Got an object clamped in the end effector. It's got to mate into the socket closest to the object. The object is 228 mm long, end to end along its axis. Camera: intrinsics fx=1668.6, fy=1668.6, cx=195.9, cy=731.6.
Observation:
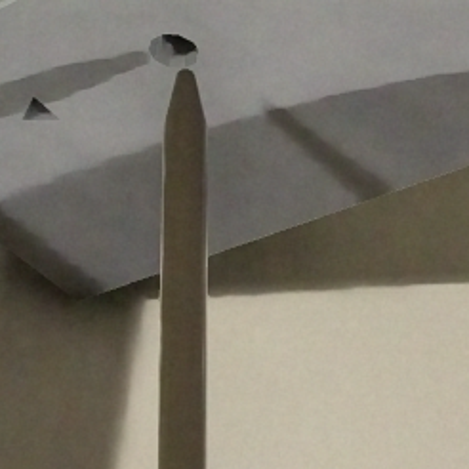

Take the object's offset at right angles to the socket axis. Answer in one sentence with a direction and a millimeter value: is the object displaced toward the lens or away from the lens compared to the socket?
It is displaced 3 mm toward the lens.
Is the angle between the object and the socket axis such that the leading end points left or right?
left
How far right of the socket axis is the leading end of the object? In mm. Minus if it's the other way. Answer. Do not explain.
2
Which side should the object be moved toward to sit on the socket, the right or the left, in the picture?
left
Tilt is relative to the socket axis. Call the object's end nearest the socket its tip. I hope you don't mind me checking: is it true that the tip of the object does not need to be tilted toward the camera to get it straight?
No
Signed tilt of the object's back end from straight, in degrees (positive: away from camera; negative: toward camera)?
-11.5°
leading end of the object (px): [185, 76]
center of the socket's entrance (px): [174, 51]
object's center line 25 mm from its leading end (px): [184, 222]
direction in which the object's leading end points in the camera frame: [0.00, -0.88, 0.48]
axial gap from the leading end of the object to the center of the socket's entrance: 6 mm
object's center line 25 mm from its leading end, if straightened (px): [161, 247]
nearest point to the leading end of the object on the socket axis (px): [168, 90]
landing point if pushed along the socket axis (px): [191, 36]
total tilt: 12.6 deg
